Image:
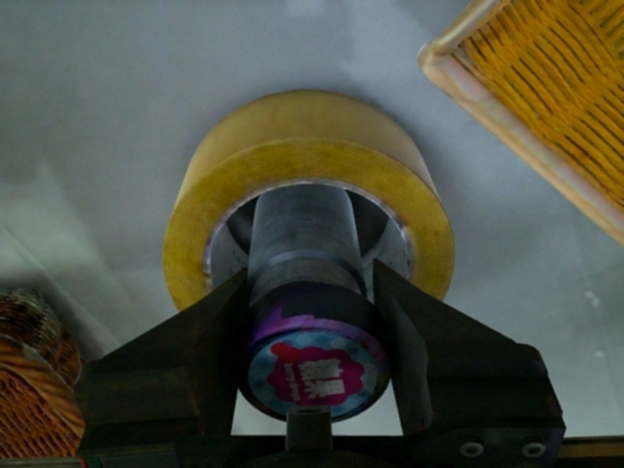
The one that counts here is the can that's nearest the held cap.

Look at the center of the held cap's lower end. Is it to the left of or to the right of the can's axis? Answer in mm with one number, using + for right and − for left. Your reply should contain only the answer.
1.9
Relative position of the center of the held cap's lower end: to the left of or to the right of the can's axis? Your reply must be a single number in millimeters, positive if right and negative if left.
1.9
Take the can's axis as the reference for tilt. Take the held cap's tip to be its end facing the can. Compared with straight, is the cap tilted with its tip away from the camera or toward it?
It's tilted with its tip toward the camera.
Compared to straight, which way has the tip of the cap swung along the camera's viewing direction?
Toward the camera
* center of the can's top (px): [306, 327]
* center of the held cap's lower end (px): [312, 338]
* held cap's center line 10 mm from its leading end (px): [312, 360]
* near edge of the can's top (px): [304, 280]
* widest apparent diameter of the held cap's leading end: 148 px
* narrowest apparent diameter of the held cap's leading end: 105 px
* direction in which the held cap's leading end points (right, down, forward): [-0.01, -0.58, 0.82]
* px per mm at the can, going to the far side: 2.2
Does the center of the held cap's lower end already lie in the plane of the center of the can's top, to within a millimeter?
no
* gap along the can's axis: 5.4 mm
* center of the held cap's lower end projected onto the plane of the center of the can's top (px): [311, 327]
